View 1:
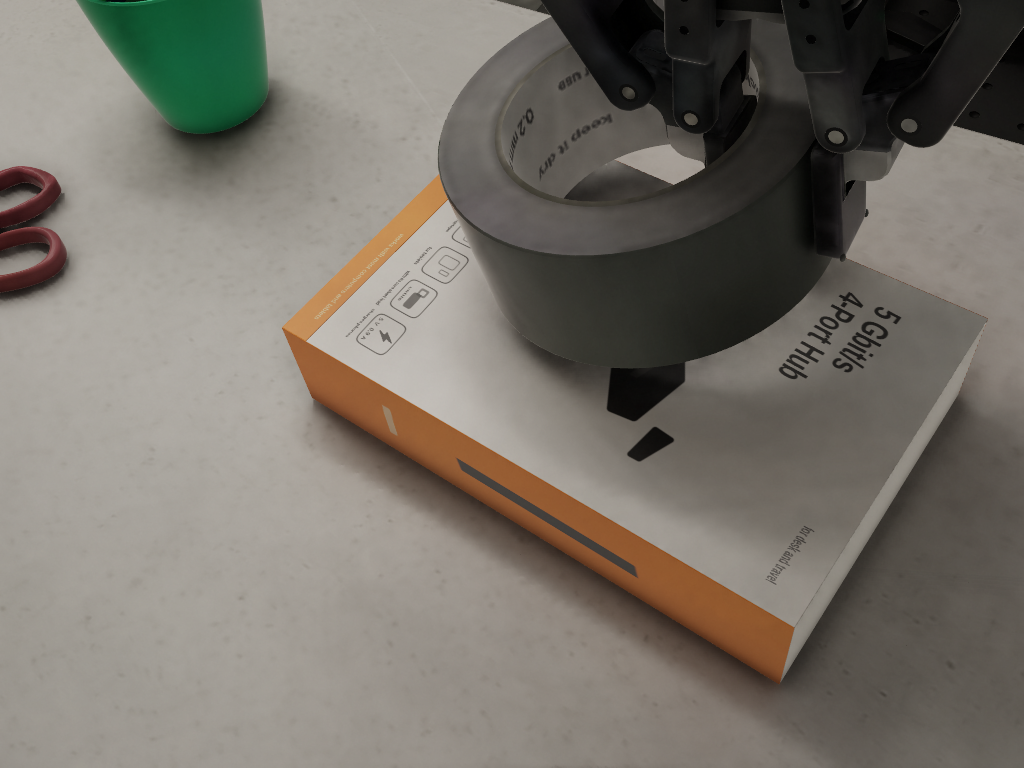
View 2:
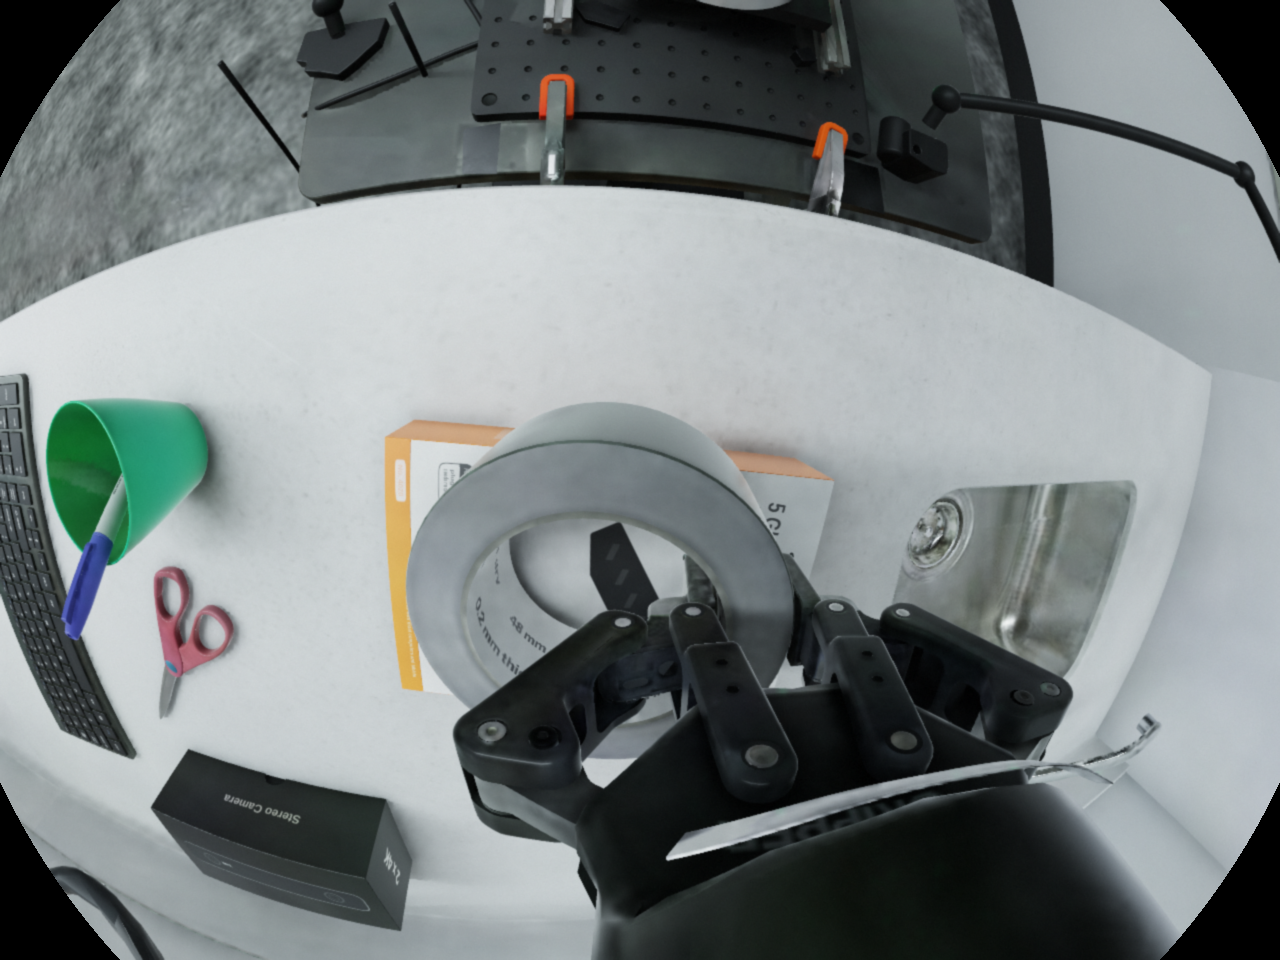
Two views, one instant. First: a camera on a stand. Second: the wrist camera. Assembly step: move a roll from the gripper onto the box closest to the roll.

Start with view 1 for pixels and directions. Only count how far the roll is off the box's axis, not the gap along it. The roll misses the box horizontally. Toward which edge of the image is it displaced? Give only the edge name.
right

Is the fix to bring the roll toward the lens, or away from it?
Toward the lens, 26.3 mm.

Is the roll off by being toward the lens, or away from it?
Away from the lens, 26.3 mm.

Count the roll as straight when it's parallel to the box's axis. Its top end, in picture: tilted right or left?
left

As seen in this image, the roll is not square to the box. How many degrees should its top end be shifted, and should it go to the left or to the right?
11 degrees, to the right

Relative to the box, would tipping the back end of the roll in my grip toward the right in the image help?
Yes
